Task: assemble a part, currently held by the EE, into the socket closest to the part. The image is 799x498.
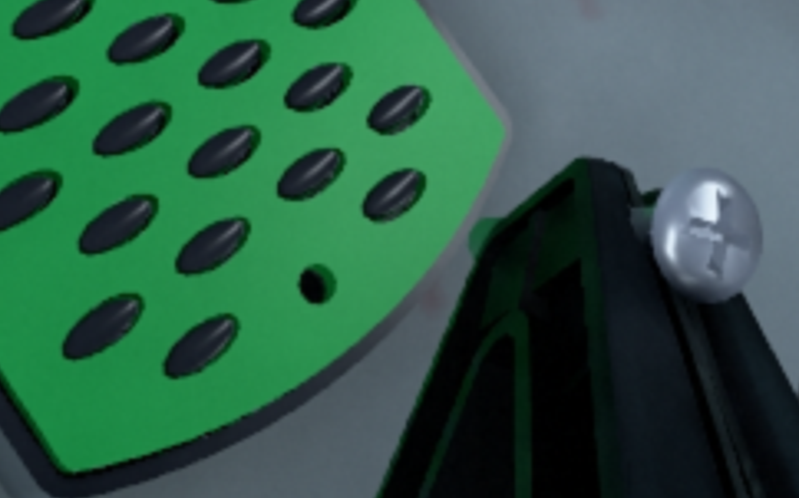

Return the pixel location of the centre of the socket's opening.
(317, 284)

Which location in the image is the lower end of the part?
(489, 242)

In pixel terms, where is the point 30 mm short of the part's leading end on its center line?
(712, 234)

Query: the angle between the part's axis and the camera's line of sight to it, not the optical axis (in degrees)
26 degrees

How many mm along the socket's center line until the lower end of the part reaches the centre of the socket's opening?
47 mm

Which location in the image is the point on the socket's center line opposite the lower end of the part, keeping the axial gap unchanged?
(513, 186)

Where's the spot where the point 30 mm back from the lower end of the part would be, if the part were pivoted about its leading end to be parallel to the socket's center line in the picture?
(703, 147)

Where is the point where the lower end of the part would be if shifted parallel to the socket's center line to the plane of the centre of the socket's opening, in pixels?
(296, 327)

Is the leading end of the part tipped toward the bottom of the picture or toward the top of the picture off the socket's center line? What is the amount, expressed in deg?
up, 9 degrees

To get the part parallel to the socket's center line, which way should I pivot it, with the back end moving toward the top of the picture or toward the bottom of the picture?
up

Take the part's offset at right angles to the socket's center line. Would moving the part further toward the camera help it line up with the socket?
No

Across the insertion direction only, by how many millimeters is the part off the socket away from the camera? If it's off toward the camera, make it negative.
-4 mm

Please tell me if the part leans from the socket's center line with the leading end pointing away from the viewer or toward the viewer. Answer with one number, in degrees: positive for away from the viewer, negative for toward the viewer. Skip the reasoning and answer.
4
